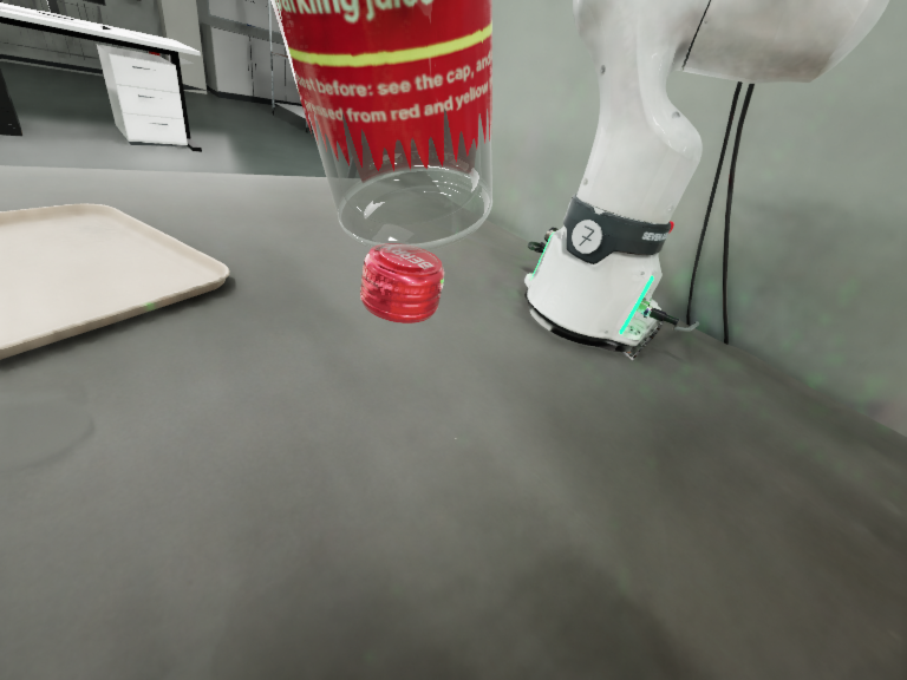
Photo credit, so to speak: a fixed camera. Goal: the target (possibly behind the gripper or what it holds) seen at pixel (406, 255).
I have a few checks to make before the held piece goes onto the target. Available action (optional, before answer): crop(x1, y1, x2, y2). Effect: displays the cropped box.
crop(190, 0, 630, 440)
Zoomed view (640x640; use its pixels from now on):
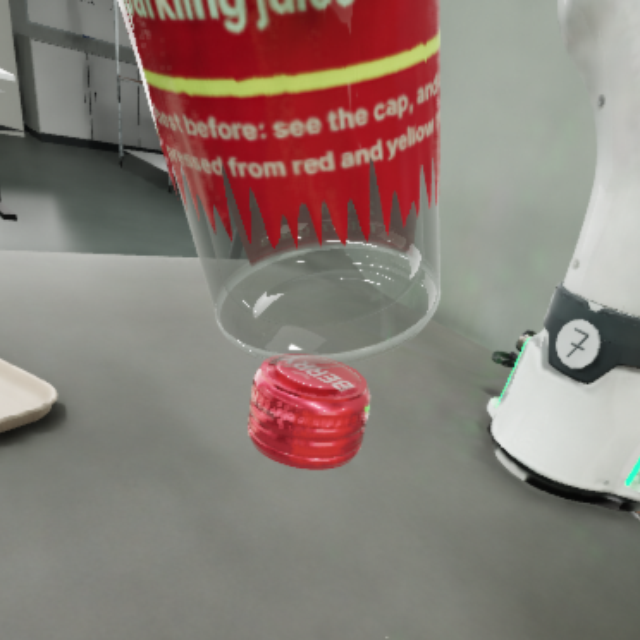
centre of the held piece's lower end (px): (330, 311)
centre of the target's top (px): (315, 371)
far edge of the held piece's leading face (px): (331, 262)
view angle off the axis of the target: 67°
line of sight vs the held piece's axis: 60°
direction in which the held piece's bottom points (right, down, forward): [0.06, 0.66, 0.75]
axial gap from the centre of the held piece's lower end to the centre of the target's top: 10.1 mm
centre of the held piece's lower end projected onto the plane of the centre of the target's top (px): (324, 350)
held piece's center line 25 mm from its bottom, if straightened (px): (348, 199)
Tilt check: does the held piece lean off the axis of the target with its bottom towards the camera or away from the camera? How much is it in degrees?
15° away
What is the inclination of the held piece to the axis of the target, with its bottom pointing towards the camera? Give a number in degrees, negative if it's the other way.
-15
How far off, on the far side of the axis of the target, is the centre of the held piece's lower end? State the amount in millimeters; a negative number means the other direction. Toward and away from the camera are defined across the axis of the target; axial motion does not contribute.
14.3
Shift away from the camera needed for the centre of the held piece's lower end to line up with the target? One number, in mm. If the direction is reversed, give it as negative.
-14.3
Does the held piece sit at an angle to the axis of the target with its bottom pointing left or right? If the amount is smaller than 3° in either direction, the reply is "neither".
right
